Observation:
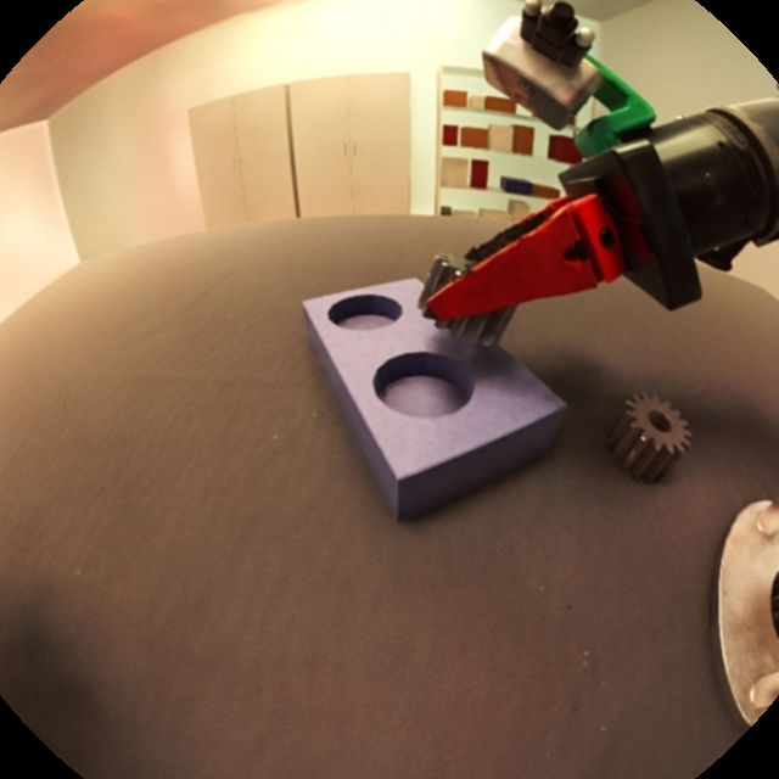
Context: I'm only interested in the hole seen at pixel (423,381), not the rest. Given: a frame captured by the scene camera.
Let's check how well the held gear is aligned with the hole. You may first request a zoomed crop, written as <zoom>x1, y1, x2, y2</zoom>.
<zoom>320, 230, 550, 460</zoom>
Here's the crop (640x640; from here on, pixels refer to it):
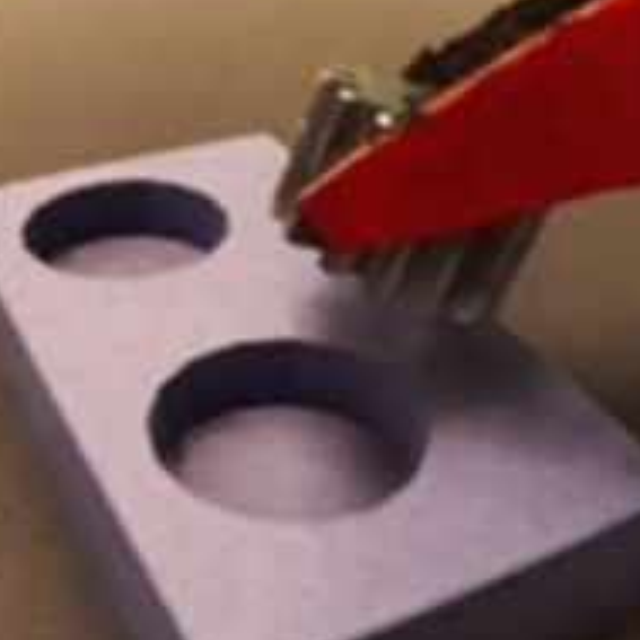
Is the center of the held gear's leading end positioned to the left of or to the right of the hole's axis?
Right
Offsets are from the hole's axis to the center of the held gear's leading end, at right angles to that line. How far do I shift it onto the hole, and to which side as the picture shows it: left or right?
13 mm to the left
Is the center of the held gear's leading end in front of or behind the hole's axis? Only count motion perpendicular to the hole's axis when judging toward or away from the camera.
Behind
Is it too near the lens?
No
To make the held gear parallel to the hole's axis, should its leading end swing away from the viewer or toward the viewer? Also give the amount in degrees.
6.9 degrees away
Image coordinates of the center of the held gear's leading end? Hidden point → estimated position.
(386, 251)
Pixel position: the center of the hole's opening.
(288, 420)
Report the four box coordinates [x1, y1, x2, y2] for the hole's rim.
[147, 339, 429, 522]
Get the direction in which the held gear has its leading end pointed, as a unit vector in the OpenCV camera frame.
[-0.31, 0.75, 0.58]
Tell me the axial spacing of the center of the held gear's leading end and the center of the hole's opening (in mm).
16
